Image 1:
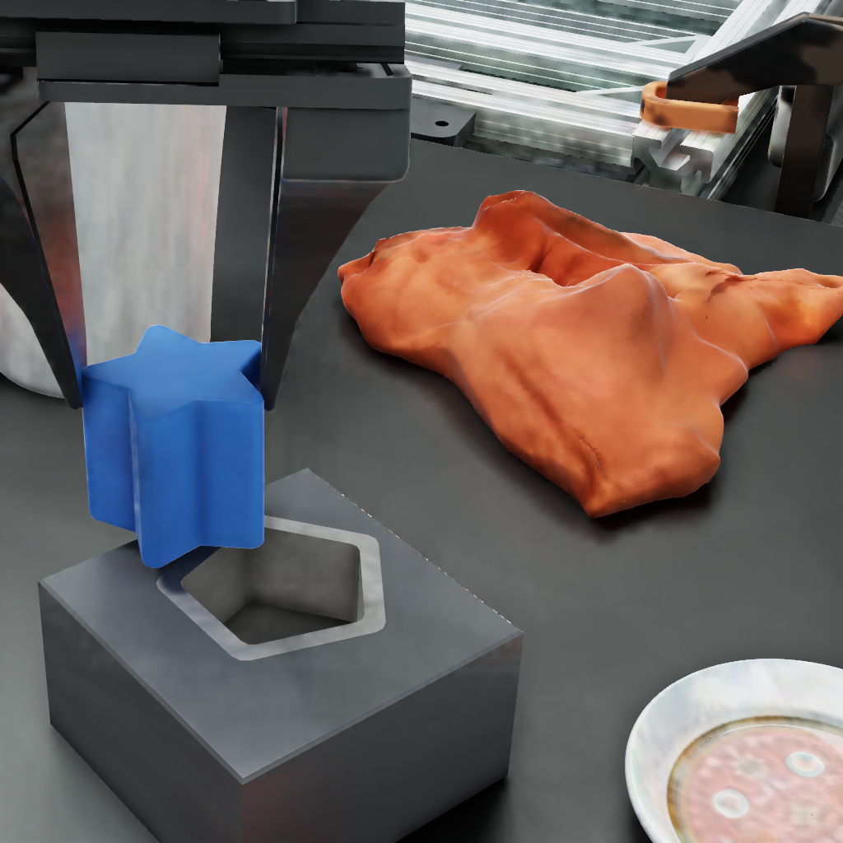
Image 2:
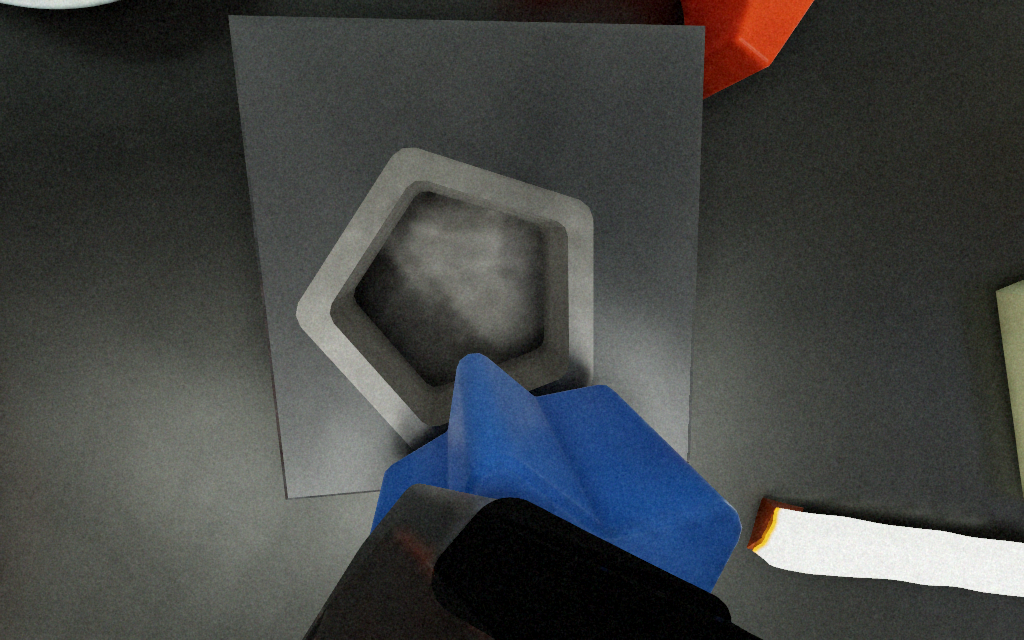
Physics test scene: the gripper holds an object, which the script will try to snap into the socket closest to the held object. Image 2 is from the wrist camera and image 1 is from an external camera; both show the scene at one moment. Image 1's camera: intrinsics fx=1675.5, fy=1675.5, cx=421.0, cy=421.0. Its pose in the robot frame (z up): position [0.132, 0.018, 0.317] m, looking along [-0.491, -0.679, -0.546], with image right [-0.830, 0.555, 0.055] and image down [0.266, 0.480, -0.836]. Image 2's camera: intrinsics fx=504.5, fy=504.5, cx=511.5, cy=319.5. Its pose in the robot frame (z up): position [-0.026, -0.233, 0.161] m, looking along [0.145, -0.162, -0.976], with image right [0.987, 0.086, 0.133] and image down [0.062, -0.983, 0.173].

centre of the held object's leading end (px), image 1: [185, 514]
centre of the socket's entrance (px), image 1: [279, 582]
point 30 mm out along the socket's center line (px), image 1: [281, 476]
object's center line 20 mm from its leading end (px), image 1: [182, 444]
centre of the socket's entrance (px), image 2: [463, 306]
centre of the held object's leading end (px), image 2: [512, 466]
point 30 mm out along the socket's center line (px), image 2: [473, 344]
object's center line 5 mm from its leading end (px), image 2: [516, 480]
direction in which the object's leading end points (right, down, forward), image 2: [-0.13, -0.19, 0.97]
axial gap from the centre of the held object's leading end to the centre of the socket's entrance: 5.9 mm
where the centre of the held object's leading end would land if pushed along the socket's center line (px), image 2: [508, 452]
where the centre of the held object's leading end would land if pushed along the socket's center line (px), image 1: [185, 534]
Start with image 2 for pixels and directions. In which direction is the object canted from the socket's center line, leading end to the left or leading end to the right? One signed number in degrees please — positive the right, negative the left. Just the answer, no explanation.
0
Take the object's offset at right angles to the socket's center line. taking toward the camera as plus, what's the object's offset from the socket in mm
-29.0 mm
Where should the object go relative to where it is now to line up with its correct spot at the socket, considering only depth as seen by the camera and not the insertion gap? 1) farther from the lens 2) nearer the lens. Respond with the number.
2
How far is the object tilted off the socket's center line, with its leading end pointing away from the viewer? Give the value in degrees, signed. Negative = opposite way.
-1
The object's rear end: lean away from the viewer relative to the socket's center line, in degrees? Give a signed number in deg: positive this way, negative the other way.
+1
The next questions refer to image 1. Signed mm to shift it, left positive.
-21.9 mm
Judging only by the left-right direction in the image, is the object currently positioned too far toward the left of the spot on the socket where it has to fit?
Yes
